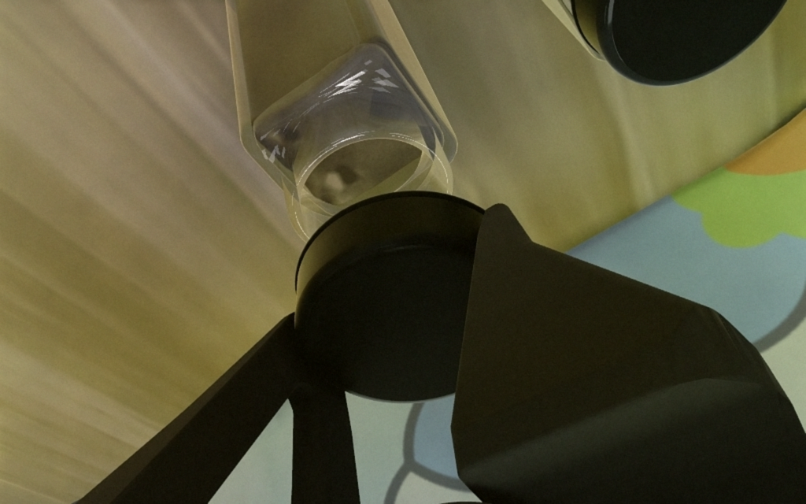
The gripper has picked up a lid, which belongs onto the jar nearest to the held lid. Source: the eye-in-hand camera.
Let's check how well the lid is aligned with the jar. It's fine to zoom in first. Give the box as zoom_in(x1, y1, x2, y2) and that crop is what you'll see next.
zoom_in(160, 0, 600, 440)
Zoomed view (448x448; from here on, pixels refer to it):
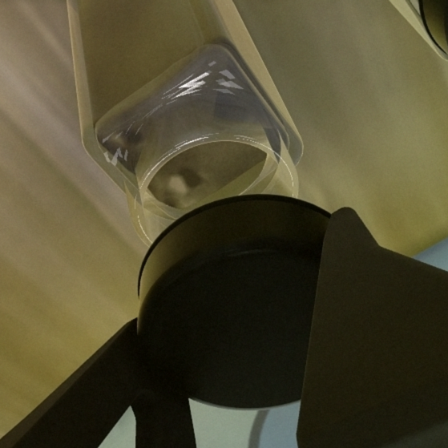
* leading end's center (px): (253, 287)
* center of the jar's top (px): (216, 204)
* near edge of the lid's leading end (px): (226, 196)
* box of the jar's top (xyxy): [129, 131, 299, 266]
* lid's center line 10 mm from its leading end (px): (257, 324)
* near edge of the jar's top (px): (194, 135)
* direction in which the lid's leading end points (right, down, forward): [-0.07, -0.63, 0.77]
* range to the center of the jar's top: 14.8 cm
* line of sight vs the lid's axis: 42 degrees
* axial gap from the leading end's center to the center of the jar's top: 26 mm
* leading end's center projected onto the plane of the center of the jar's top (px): (224, 201)

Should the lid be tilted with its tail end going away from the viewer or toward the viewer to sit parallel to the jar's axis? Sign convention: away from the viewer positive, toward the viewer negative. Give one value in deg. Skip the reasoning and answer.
7

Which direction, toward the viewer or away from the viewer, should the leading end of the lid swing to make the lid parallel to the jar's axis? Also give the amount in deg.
toward, 7 degrees

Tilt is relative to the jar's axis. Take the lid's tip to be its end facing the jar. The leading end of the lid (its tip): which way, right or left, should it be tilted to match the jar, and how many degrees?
Left, 8°

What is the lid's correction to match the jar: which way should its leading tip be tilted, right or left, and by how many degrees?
Left, 8 degrees

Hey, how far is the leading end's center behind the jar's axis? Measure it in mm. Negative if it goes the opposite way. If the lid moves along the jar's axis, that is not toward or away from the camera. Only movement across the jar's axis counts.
0
